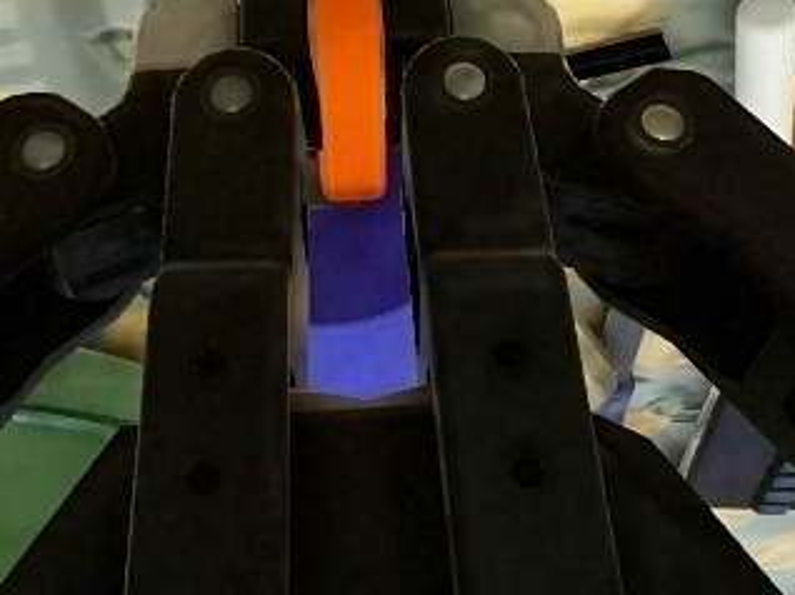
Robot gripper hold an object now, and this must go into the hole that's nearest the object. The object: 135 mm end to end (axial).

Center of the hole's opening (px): (326, 182)
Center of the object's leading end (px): (354, 188)
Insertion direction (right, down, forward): [0.05, 0.61, 0.79]
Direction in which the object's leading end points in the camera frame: [0.05, 0.61, 0.79]
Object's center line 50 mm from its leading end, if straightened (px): (345, 8)
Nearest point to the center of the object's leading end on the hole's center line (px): (326, 180)
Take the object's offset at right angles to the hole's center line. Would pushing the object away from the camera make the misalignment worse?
No
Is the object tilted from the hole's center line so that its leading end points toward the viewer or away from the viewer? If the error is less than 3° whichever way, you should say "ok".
ok
